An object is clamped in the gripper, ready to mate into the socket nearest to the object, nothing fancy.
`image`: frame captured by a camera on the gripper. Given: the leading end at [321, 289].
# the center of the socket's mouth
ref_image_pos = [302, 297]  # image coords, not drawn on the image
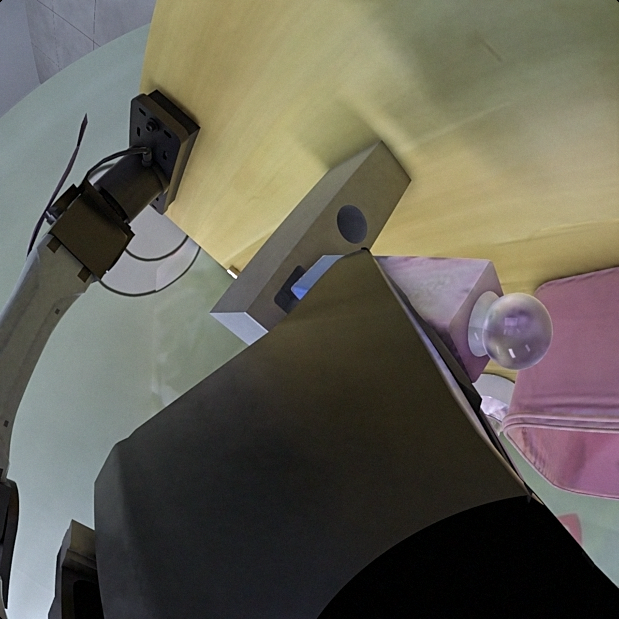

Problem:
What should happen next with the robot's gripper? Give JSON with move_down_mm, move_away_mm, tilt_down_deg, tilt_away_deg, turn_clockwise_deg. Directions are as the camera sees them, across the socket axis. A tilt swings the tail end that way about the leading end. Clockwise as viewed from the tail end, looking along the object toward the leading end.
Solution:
{"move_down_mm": 2.3, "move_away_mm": -1.3, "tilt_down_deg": -9, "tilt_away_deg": 8, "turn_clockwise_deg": -5}
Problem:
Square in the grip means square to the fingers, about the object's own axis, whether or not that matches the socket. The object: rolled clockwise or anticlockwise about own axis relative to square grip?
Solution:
clockwise
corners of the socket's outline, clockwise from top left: [298, 263], [329, 294], [305, 330], [272, 300]
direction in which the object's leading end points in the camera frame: [-0.43, -0.15, 0.89]
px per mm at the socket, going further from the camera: 2.1
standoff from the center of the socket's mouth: 12.3 mm
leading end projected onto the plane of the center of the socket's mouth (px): [304, 291]
